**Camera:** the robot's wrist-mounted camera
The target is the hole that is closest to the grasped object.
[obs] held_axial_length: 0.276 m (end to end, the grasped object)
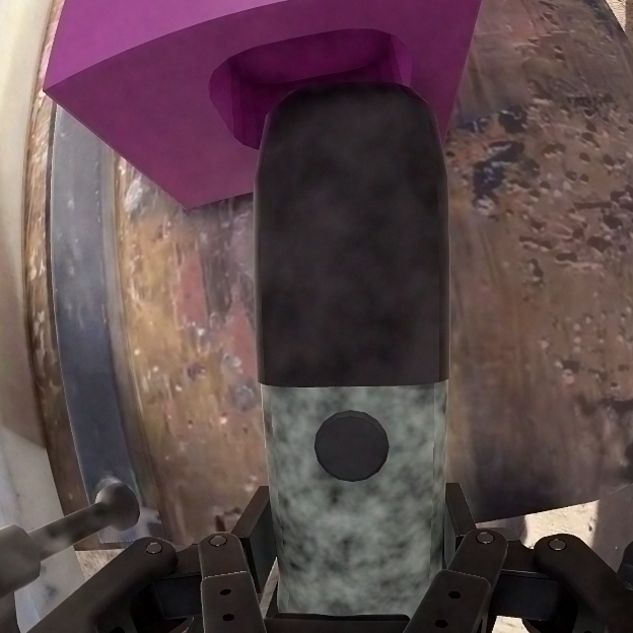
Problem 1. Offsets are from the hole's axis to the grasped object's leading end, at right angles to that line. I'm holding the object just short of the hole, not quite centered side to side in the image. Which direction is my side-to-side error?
Rightward.
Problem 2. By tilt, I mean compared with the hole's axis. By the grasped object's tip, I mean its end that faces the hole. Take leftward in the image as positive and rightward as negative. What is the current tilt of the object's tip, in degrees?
-8°
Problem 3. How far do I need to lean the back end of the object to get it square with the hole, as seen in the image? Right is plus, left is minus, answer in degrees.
8°
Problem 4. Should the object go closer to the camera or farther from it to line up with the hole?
Closer
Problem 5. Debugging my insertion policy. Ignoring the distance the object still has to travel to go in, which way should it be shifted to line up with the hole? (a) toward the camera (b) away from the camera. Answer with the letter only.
a
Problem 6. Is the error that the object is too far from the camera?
Yes
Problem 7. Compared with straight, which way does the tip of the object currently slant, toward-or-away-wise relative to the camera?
Toward the camera
